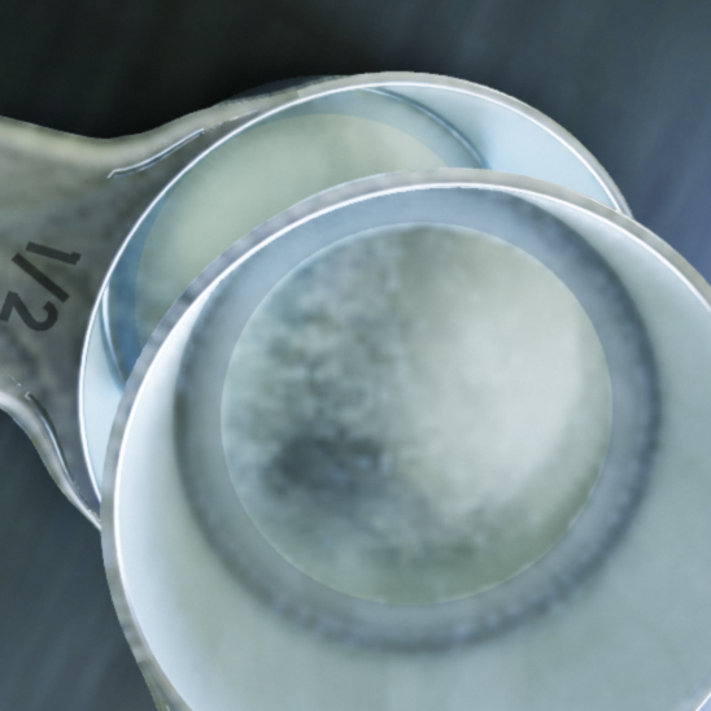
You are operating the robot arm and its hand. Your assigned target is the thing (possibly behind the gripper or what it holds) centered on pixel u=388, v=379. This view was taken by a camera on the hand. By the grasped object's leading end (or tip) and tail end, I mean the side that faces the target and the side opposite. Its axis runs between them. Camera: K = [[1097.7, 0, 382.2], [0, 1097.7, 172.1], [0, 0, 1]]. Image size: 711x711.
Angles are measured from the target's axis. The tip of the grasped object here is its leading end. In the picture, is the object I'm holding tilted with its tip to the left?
No
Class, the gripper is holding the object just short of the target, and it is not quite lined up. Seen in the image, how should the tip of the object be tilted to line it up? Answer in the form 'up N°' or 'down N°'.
up 6°
